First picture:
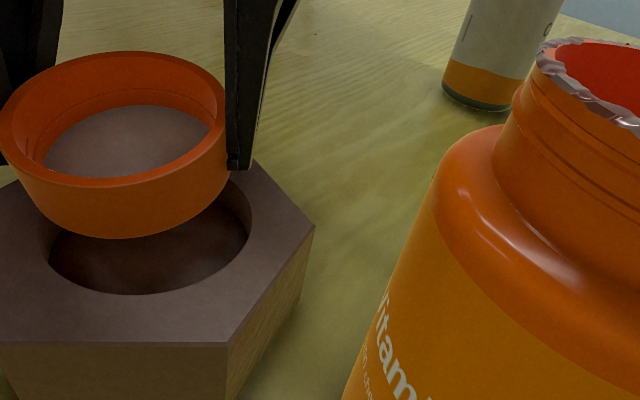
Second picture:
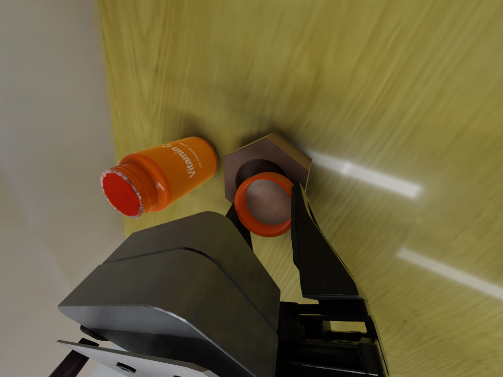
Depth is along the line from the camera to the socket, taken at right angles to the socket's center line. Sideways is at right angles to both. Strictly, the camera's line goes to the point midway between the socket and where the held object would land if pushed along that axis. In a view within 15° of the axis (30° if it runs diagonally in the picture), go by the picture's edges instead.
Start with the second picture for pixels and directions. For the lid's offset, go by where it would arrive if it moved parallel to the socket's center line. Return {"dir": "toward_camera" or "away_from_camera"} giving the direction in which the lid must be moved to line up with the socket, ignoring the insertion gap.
{"dir": "toward_camera"}

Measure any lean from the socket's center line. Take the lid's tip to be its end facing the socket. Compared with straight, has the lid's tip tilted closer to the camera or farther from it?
Farther from the camera.

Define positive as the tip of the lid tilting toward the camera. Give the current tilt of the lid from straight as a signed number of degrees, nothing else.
-9

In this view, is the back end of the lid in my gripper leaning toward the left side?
Yes

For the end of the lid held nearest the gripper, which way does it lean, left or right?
left

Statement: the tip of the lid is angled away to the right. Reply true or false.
true

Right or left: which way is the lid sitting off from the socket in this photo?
right

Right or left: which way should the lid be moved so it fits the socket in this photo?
left
